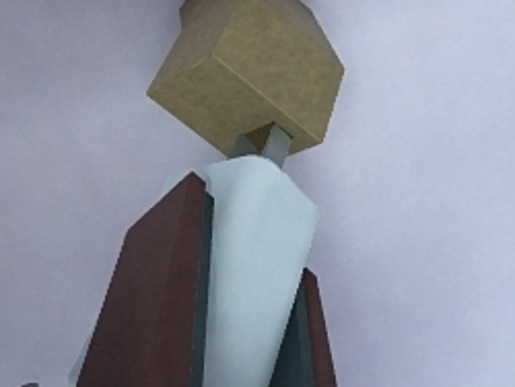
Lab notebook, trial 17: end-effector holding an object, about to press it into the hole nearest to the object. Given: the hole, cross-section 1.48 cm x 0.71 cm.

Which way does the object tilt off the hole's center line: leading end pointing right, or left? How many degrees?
1° right

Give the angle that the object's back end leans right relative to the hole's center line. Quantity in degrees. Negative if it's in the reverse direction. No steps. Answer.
-1

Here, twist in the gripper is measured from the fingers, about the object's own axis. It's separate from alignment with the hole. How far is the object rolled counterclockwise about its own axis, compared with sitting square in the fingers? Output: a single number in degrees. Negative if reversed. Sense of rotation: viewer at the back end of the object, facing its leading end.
-7

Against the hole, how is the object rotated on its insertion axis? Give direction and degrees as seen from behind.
Clockwise 9°

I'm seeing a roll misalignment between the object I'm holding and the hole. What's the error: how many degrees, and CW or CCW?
9° CW

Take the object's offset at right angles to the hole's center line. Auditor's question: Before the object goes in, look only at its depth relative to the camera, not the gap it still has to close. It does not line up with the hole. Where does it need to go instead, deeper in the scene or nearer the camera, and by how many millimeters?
Deeper in the scene, 1.9 mm

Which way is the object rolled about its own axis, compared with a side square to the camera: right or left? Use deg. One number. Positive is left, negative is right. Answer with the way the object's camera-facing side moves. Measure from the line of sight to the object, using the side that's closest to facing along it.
-36

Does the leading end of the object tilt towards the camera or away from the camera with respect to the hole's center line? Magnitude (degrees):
3° away
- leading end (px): [264, 136]
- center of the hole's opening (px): [266, 136]
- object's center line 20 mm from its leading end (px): [235, 209]
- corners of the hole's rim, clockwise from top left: [239, 136], [273, 121], [294, 137], [259, 151]
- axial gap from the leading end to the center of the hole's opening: 1.3 mm
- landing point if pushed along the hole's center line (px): [266, 132]
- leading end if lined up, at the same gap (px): [264, 141]
